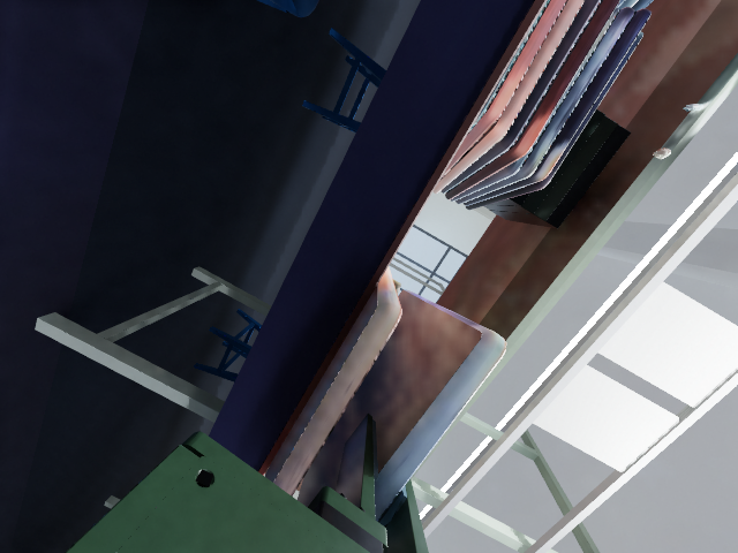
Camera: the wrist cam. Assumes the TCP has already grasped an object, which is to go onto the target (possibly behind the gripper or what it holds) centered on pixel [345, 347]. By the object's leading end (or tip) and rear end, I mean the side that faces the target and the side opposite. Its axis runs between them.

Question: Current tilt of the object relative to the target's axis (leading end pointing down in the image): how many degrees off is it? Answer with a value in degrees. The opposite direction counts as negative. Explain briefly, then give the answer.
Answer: Leading end at (367, 371)
10 mm back along its center line: (376, 377)
If it were straight, that would be at (376, 376)
The difference has a component of 1.4 px down in the image
At about 1.07 px/mm, that's 1.4 / 1.07 = 1.3 mm
Its rear end leans asin(1.3 / 10) = 7° that way, so its leading end points up in the image
Answer: -7
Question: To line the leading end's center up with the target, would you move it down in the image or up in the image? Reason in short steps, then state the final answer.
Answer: Leading end at (367, 371), target at (345, 347)
Gap along the axis ≈ 29.8 mm
Pushed straight on, it lands at (341, 357)
Its miss has a component of 10.0 px down in the image
Scale that way ≈ 1.05 px/mm
Offset = 10.0 / 1.05 = 9.5 mm
Answer: Up
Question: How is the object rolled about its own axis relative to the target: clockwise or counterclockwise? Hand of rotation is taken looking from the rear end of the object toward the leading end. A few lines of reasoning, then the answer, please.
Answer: Across its leading end, its midline runs from (313, 443) to (422, 298)
Matched to the target, that would run from (316, 435) to (424, 300)
So it's rolled about 8° clockwise
Answer: Clockwise
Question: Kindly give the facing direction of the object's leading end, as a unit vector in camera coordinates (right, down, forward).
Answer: [-0.80, -0.60, -0.02]
